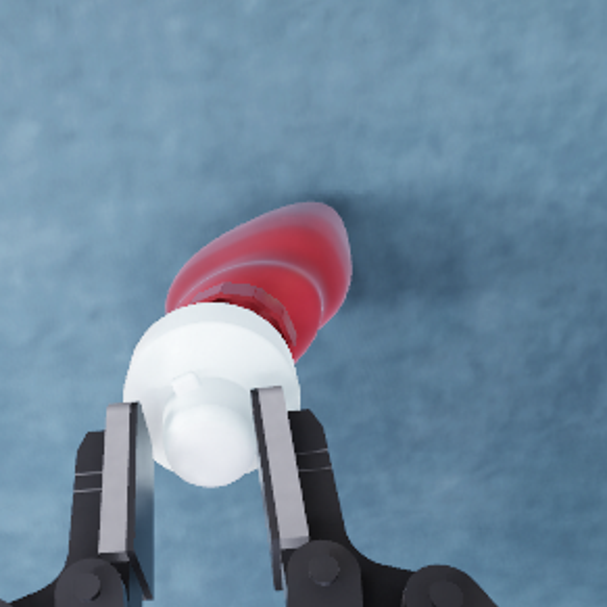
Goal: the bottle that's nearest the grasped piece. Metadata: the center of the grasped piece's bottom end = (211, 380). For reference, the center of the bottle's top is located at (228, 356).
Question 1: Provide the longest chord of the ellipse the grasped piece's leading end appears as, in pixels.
165 px

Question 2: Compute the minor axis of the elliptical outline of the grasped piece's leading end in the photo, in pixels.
148 px

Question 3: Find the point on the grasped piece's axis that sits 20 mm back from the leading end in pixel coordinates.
(210, 417)

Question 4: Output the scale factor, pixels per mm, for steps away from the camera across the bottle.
3.4

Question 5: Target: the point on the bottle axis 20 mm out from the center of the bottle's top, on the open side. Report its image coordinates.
(218, 382)

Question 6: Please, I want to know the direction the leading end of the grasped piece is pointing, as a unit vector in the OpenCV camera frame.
[0.09, -0.46, 0.88]

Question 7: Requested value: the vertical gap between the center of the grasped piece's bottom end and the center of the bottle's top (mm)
19.8 mm

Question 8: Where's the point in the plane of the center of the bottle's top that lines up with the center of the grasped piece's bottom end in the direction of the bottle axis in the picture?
(221, 355)

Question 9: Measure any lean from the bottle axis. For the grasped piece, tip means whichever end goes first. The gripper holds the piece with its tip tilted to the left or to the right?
The tip is tilted to the left.
